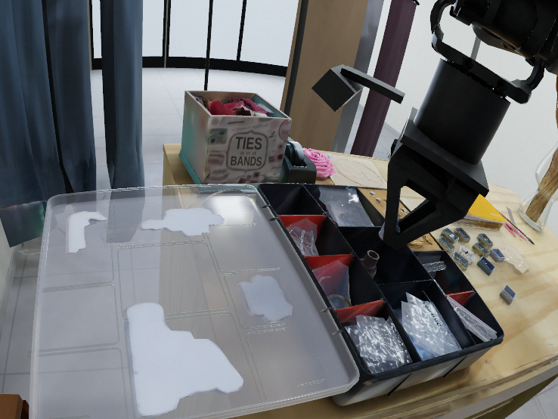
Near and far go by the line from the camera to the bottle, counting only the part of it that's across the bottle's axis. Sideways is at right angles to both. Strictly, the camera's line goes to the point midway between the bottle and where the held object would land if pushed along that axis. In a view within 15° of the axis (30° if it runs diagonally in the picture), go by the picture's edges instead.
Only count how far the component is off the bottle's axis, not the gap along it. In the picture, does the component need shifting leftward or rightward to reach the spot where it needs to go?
It needs shifting leftward.
